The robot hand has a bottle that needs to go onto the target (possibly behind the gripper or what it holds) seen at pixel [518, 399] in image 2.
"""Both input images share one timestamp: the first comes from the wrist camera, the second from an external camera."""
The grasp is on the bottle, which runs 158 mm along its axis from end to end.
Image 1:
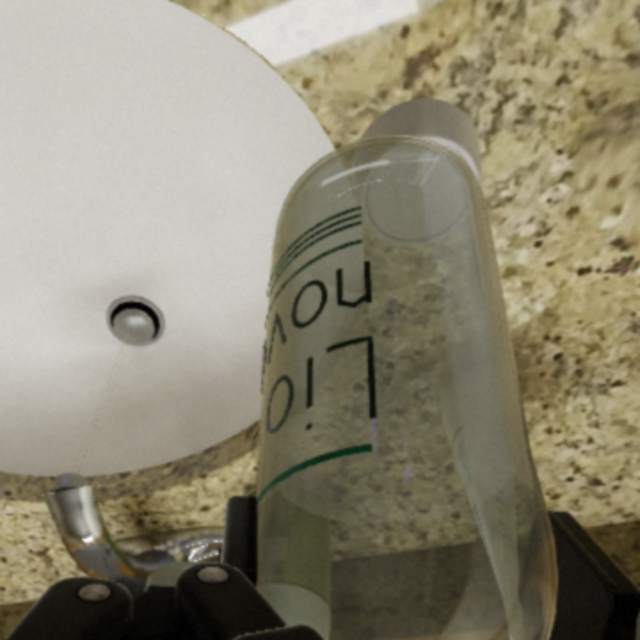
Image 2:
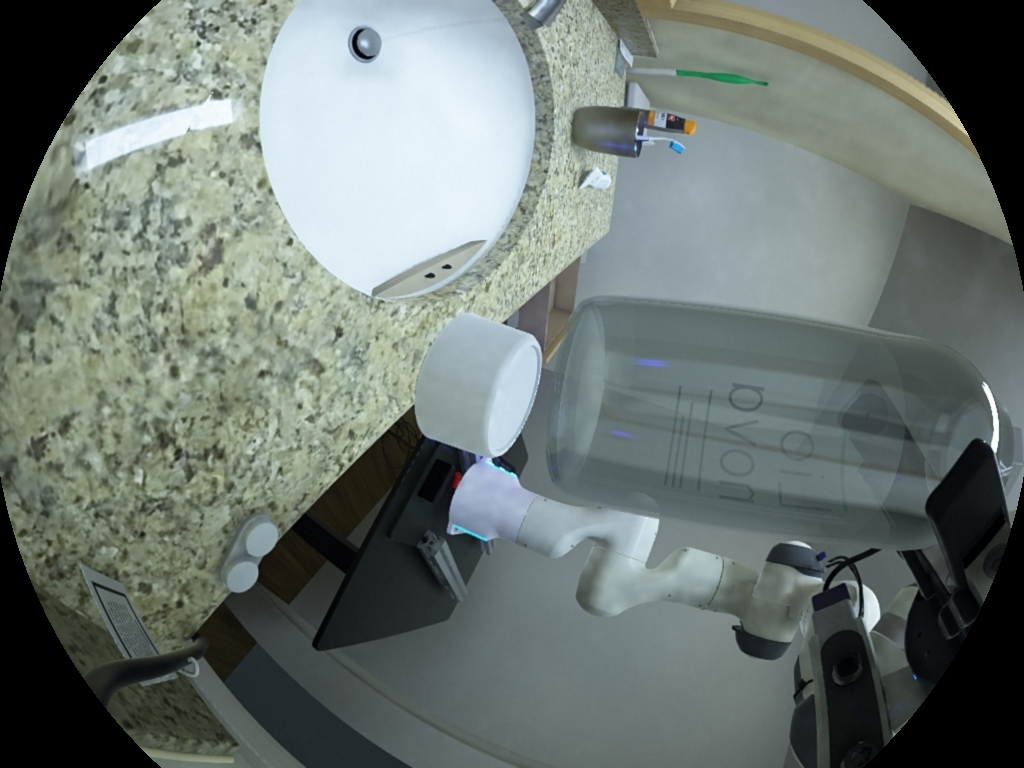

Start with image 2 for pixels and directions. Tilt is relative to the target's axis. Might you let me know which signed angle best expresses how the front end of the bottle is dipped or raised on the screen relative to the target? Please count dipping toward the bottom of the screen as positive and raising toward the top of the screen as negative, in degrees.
+9°
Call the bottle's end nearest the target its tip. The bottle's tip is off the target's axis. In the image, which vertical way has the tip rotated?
Down
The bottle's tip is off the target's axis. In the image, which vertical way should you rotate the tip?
Up
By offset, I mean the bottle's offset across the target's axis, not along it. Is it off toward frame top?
Yes
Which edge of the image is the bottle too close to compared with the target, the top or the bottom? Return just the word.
top
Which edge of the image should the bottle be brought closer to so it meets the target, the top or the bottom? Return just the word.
bottom
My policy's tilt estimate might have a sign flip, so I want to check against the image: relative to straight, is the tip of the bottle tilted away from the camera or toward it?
The tip is tilted away from the camera.
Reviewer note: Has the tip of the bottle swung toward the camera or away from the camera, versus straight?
The tip has swung 5° away from the camera.
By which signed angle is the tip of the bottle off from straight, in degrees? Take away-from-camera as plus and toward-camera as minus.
+5°
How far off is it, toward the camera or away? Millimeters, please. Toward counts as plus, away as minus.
-10 mm
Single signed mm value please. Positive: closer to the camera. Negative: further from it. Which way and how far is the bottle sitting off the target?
-10
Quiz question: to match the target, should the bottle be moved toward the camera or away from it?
Toward it
